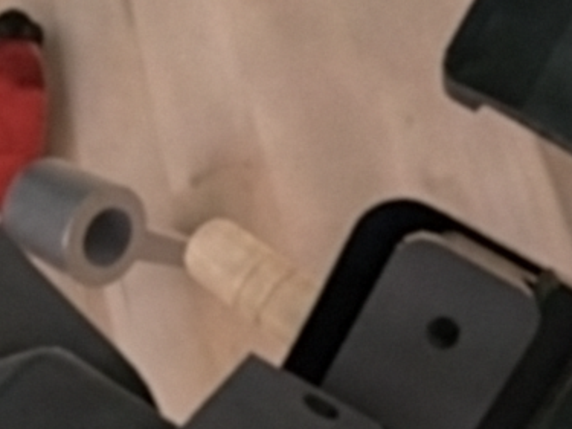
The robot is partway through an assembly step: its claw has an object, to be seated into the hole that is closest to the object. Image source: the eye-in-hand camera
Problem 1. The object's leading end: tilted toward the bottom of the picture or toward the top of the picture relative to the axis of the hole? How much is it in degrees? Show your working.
Leading end at (202, 242)
20 mm back along its center line: (260, 284)
If it were straight, that would be at (263, 268)
The difference has a component of 16.0 px toward the bottom of the picture
At about 4.23 px/mm, that's 16.0 / 4.23 = 3.8 mm
Its back end leans asin(3.8 / 20) = 11° that way, so its leading end points toward the top of the picture
So: 11° up
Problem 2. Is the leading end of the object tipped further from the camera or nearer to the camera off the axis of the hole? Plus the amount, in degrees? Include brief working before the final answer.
Leading end at (202, 242)
20 mm back along its center line: (260, 284)
If it were straight, that would be at (263, 268)
The difference has a component of 5.5 px further from the camera
At about 2.26 px/mm, that's 5.5 / 2.26 = 2.4 mm
Its back end leans asin(2.4 / 20) = 7° that way, so its leading end points nearer to the camera
So: 7° nearer
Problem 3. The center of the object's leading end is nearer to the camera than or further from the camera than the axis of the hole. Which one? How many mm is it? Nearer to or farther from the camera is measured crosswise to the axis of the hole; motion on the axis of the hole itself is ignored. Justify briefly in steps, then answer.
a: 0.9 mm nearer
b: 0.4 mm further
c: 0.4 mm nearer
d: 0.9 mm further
Leading end at (202, 242), hole at (108, 237)
Gap along the axis ≈ 30.4 mm
Pushed straight in, it lands at (124, 208)
Its miss has a component of 2.4 px further from the camera
Scale that way ≈ 2.53 px/mm
Offset = 2.4 / 2.53 = 0.9 mm
So: d
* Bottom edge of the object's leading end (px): (186, 266)
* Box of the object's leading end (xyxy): [181, 216, 222, 267]
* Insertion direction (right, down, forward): [-0.83, -0.33, 0.45]
